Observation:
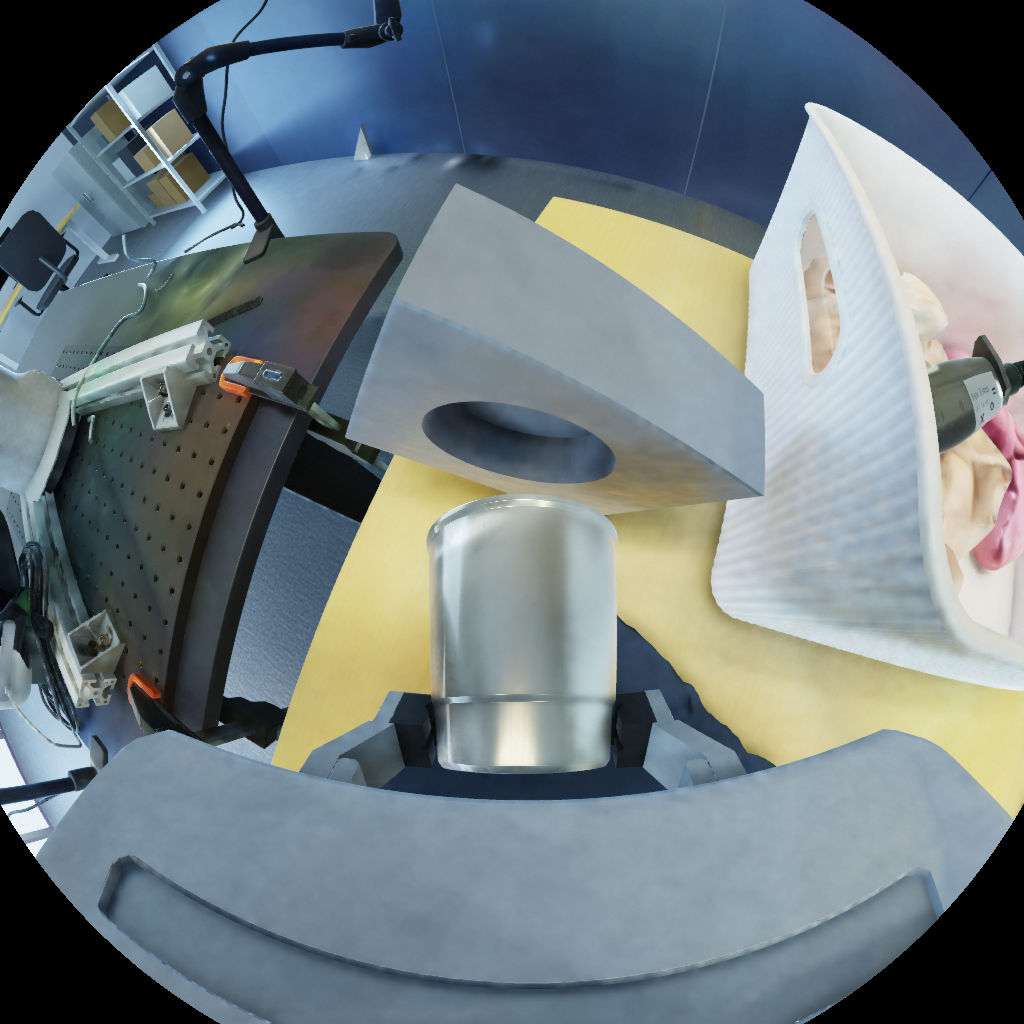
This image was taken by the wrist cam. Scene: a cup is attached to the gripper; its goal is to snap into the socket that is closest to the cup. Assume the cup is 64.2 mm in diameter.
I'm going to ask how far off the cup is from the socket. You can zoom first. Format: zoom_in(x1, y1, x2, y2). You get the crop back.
zoom_in(230, 270, 800, 840)
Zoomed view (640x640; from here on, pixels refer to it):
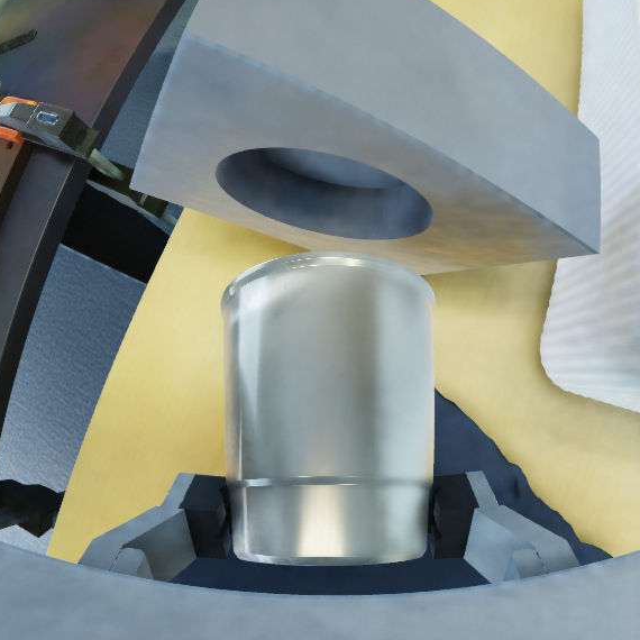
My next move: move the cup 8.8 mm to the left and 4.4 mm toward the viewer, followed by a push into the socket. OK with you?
Not yet. Swing the cup's back end 11° to the left and 22° away from the viewer, pivoting on its leading end. Then make that move, and push it straight in.
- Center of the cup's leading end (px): x=327, y=312
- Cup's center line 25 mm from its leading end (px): x=328, y=391
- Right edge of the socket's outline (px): x=429, y=226
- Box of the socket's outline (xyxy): [215, 147, 433, 239]
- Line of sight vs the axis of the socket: 70°
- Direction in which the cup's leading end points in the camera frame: [0.00, -0.84, 0.55]
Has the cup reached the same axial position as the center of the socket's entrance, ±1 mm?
No
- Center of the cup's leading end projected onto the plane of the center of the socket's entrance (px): x=349, y=212
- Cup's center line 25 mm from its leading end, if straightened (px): x=310, y=393
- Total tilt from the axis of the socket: 25°
